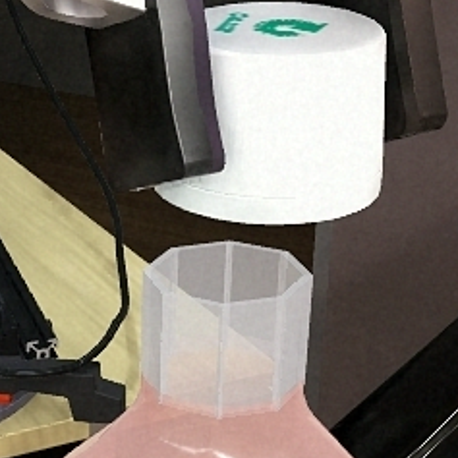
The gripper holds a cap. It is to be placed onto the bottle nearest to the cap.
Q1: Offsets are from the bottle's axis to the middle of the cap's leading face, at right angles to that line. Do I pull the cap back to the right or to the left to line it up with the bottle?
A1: left
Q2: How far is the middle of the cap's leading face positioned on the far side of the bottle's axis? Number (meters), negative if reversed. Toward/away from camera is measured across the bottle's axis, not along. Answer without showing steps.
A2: -0.0186
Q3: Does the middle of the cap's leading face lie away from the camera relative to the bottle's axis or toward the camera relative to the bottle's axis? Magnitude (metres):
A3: Toward, 0.0186 m
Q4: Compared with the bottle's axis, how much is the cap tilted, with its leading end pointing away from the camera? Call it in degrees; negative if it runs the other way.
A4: 0
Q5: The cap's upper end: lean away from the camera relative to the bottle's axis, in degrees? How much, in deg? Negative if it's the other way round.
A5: 0
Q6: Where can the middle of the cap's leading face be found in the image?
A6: [264, 184]
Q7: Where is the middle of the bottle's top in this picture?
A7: [226, 272]
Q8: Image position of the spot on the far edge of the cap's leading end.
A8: [265, 147]
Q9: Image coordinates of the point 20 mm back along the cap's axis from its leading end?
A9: [275, 50]
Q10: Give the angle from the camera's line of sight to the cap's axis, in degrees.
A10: 70 deg
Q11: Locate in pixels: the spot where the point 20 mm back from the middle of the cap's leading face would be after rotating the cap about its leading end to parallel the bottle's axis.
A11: [272, 50]
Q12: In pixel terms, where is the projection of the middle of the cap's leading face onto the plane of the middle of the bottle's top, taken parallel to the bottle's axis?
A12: [256, 321]
